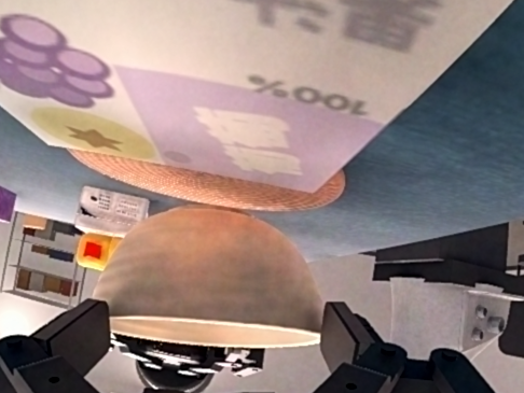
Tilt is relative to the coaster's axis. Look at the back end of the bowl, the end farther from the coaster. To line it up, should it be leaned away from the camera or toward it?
Away
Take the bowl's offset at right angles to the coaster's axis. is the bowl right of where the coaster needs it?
yes
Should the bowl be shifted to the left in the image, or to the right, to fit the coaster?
It should be shifted to the left.
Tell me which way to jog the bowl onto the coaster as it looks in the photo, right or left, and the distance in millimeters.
Left, 12.8 millimeters
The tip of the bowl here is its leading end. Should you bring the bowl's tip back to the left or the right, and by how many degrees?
The right, 4.7°
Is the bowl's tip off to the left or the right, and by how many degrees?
The left, 4.7°
